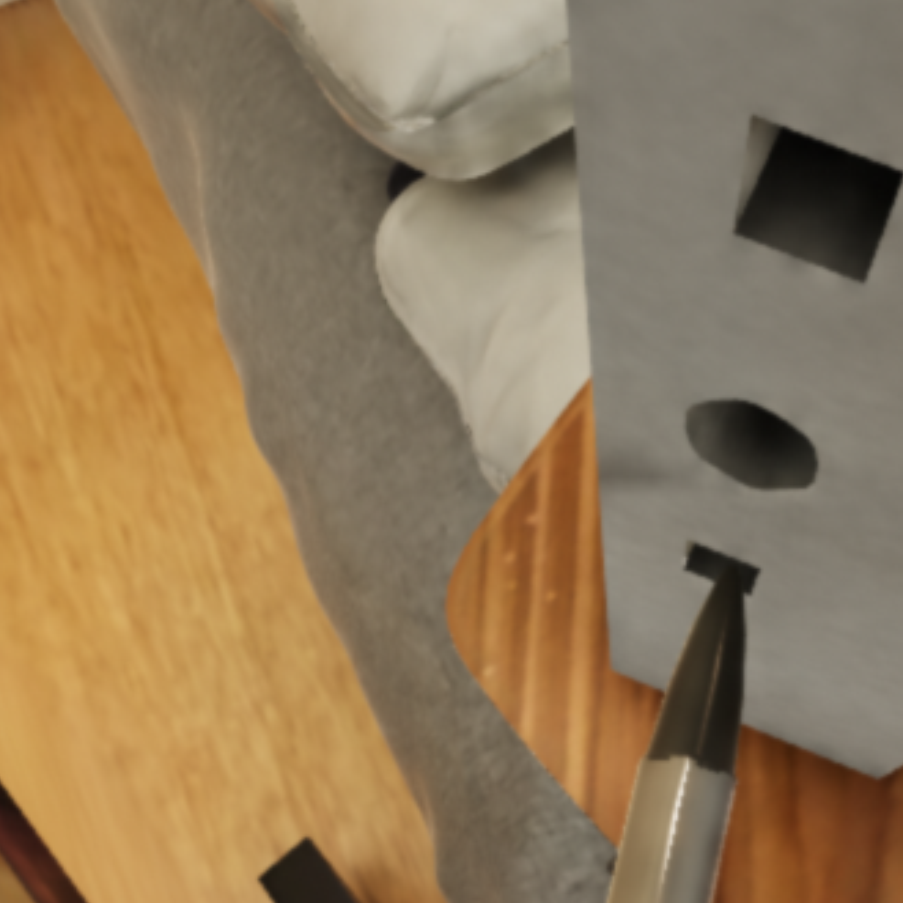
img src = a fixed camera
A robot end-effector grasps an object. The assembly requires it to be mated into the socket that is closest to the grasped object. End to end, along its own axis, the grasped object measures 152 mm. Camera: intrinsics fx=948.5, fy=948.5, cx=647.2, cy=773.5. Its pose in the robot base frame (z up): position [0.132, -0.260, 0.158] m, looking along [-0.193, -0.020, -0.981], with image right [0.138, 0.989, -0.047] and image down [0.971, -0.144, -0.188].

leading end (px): [732, 569]
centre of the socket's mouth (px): [750, 448]
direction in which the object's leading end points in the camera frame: [0.22, -0.95, 0.21]
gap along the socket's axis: 7 mm
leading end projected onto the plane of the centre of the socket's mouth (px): [760, 503]
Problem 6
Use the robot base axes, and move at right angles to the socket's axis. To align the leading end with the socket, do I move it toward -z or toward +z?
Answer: +z
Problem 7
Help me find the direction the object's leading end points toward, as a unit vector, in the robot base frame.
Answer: [-0.94, 0.35, -0.03]
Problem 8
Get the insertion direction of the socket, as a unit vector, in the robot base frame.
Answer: [-0.86, 0.51, 0.00]
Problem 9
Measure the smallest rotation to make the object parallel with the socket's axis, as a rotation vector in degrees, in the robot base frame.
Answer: [1, 2, -10]
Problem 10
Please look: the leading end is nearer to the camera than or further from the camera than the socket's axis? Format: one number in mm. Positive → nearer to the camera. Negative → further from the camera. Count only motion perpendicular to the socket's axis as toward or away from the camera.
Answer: -8
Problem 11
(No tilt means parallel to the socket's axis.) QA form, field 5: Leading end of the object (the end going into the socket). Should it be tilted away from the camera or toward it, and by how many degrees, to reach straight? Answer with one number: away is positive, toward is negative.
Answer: -3°
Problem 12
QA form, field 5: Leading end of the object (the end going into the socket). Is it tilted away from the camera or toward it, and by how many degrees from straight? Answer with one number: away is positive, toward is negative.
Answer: 3°
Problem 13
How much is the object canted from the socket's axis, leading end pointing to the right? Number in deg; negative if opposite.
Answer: -10
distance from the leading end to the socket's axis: 9 mm
